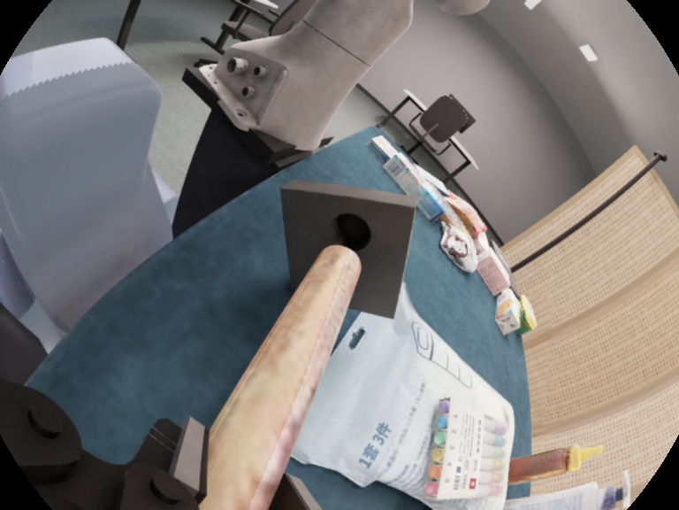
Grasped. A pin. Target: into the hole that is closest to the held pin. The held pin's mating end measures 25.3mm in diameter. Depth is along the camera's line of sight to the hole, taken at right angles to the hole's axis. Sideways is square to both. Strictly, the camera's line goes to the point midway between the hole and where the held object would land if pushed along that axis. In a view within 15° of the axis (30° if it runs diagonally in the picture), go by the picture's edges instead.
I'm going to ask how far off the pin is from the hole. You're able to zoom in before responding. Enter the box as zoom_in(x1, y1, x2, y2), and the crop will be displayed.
zoom_in(190, 180, 450, 440)
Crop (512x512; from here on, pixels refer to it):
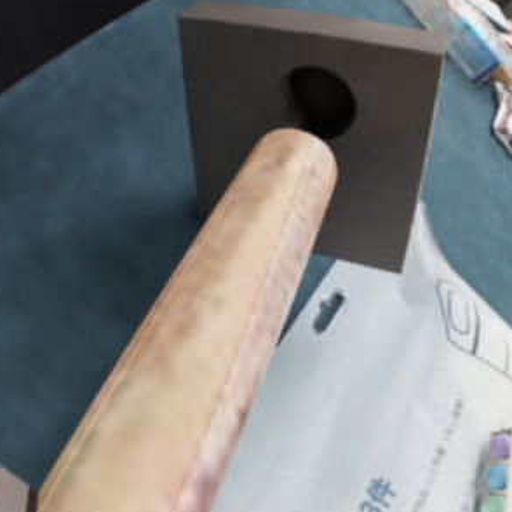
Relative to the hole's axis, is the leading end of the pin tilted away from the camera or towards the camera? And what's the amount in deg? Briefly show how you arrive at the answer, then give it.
Leading end at [296, 163]
50 mm back along its center line: [237, 281]
If it were straight, that would be at [222, 287]
The difference has a component of 12.0 px towards the camera
At about 2.52 px/mm, that's 12.0 / 2.52 = 4.8 mm
Its back end leans asin(4.8 / 50) = 6° that way, so its leading end points away from the camera
Answer: 6° away
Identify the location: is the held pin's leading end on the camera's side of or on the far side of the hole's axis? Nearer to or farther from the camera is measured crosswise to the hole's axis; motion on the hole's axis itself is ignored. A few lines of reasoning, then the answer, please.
Leading end at [296, 163], hole at [315, 104]
Gap along the axis ≈ 24.0 mm
Pushed straight in, it lands at [320, 122]
Its miss has a component of 13.0 px away from the camera
Scale that way ≈ 2.53 px/mm
Offset = 13.0 / 2.53 = 5.1 mm
Answer: Far side
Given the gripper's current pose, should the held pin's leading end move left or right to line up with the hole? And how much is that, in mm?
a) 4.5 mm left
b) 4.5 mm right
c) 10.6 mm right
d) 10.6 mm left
a
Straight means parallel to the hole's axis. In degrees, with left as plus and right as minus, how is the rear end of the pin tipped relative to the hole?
-2°
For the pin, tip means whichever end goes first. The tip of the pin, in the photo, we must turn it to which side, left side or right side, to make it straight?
right
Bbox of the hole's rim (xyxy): [275, 65, 356, 139]
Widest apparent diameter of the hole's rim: 84 px
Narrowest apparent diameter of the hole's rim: 69 px
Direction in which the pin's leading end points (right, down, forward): [0.26, -0.49, 0.83]
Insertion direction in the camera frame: [0.33, -0.54, 0.78]
